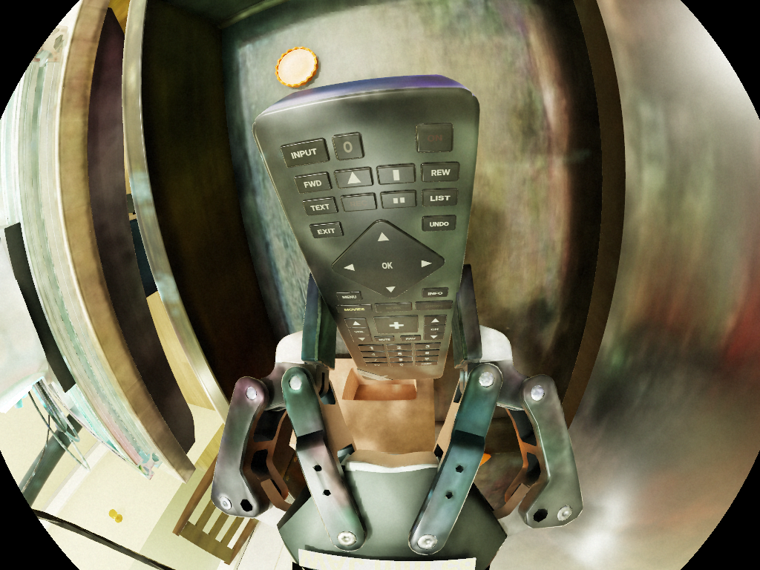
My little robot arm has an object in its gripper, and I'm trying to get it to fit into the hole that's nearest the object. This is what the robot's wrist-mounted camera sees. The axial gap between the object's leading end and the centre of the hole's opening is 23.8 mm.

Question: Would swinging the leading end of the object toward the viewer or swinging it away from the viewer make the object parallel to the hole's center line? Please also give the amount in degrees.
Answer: Toward, 13°

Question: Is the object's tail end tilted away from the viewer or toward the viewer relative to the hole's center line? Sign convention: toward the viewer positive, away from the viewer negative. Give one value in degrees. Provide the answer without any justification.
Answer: 13

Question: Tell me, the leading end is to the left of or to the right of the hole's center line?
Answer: Right

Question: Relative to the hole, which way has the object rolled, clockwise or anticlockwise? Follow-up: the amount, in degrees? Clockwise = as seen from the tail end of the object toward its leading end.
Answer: Anticlockwise, 1°
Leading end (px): (402, 361)
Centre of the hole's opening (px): (380, 383)
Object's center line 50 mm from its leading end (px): (397, 324)
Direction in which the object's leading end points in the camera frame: [0.12, 0.61, 0.78]
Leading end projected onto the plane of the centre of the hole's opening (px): (405, 380)
